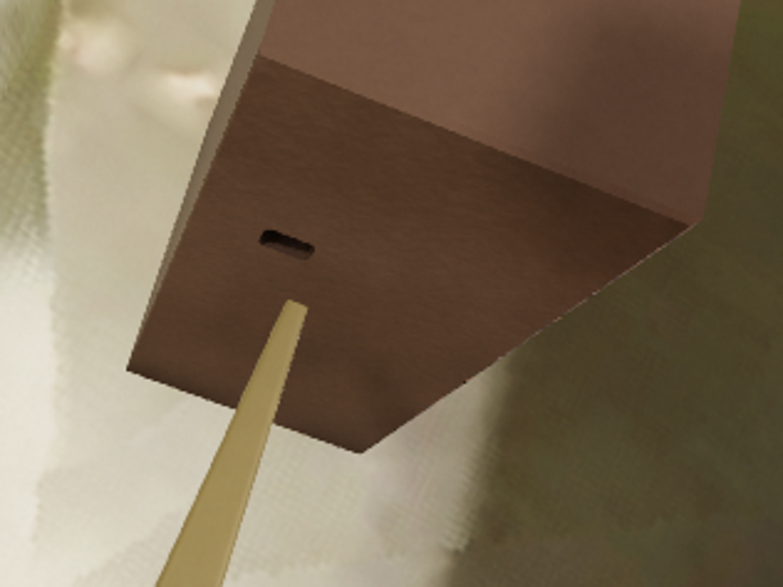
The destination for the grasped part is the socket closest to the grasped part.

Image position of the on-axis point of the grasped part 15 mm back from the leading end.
[250, 426]

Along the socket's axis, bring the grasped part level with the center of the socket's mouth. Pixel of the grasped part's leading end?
[316, 235]

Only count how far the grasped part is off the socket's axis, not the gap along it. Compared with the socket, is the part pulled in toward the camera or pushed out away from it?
Pulled in

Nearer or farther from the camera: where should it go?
farther

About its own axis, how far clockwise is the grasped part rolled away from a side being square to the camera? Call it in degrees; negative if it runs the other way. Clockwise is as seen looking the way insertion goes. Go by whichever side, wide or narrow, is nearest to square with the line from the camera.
8

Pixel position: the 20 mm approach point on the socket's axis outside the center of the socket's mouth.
[240, 399]

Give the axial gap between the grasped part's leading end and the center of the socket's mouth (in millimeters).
9

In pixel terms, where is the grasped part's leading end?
[296, 306]

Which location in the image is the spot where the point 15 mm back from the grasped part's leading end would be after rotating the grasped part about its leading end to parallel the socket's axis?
[259, 430]

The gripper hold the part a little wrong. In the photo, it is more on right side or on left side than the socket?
Right side

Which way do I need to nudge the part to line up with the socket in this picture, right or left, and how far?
Left, 3 mm

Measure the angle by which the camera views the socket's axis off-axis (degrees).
58

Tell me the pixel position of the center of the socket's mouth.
[286, 245]

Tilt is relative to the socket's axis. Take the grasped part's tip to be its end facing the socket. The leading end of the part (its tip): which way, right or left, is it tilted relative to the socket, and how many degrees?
Right, 4°

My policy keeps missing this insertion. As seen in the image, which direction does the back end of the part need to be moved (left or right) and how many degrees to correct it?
Right, 4 degrees

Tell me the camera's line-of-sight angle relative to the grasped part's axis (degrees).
60

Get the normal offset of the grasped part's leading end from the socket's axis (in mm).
5

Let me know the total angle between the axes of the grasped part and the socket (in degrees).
4
